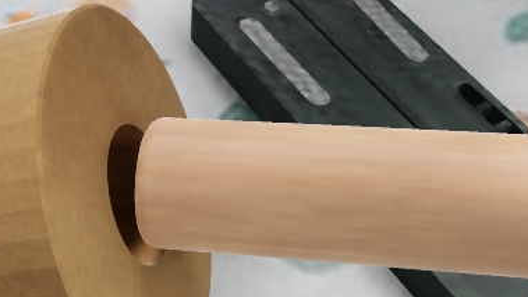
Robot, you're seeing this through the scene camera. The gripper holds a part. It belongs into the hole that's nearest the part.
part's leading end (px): [147, 182]
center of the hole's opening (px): [140, 194]
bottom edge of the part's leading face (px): [144, 244]
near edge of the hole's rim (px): [110, 200]
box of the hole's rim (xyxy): [107, 124, 170, 265]
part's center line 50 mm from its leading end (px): [402, 198]
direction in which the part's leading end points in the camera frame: [-0.98, -0.07, 0.16]
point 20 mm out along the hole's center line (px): [232, 177]
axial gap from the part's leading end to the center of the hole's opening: 3.1 mm
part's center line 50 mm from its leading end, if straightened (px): [396, 135]
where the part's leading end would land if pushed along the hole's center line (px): [133, 184]
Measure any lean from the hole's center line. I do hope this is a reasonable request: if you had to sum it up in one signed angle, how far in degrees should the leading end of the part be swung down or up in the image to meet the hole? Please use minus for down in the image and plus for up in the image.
-14°
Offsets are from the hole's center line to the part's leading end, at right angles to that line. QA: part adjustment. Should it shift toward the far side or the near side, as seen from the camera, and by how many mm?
Far side, 2.5 mm
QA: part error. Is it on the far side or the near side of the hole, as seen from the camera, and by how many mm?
Near side, 2.5 mm
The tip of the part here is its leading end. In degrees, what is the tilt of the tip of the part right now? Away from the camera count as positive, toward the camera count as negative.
-10°
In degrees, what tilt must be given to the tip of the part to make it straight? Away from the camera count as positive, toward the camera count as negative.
+10°
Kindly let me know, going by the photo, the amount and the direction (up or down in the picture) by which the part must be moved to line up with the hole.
Down, 2.2 mm
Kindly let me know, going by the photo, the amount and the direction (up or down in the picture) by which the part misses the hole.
Up, 2.2 mm
